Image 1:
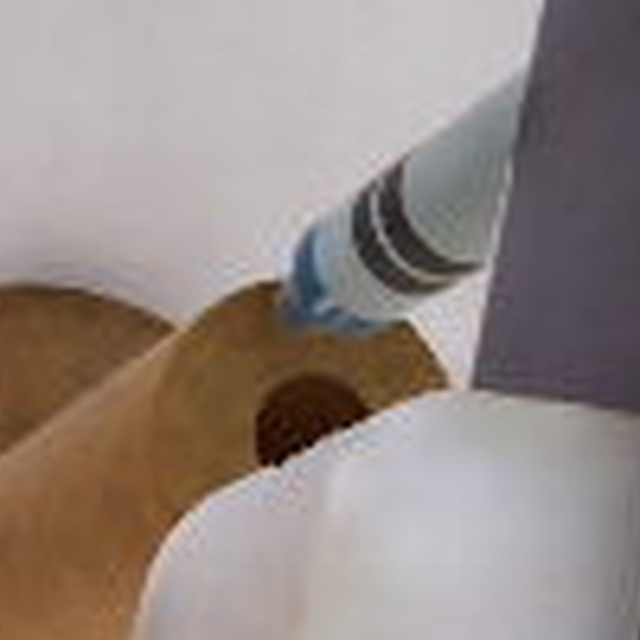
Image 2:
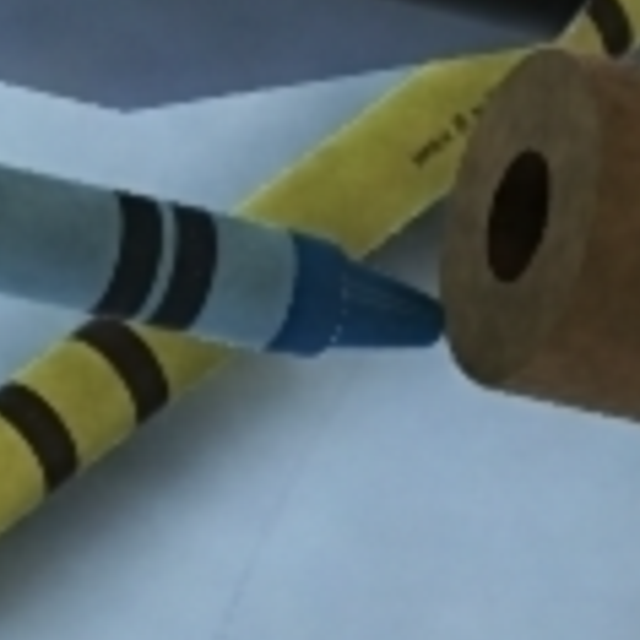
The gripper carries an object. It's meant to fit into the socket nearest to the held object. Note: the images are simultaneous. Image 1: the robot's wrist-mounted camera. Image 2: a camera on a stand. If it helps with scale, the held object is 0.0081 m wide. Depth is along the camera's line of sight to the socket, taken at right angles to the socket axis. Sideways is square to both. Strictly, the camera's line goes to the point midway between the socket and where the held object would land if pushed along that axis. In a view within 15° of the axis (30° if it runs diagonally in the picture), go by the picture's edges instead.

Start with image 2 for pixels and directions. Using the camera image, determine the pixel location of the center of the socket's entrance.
(518, 215)
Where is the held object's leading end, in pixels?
(442, 325)
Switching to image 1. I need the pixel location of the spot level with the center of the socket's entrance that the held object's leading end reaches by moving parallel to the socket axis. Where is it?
(277, 323)
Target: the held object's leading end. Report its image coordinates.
(294, 312)
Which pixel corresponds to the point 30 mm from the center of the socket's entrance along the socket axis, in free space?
(537, 318)
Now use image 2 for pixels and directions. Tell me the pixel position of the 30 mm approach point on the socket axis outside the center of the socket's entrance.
(95, 118)
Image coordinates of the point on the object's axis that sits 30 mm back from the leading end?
(19, 233)
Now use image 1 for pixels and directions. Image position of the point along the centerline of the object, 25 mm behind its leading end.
(466, 195)
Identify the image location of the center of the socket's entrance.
(316, 437)
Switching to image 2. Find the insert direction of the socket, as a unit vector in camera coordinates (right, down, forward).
[0.90, 0.20, 0.39]
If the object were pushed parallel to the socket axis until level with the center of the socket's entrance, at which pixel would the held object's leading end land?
(481, 334)
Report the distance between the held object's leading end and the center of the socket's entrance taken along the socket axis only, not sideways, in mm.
2.8 mm
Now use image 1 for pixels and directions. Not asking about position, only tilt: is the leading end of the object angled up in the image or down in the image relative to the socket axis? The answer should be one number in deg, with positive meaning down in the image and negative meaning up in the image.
0.3
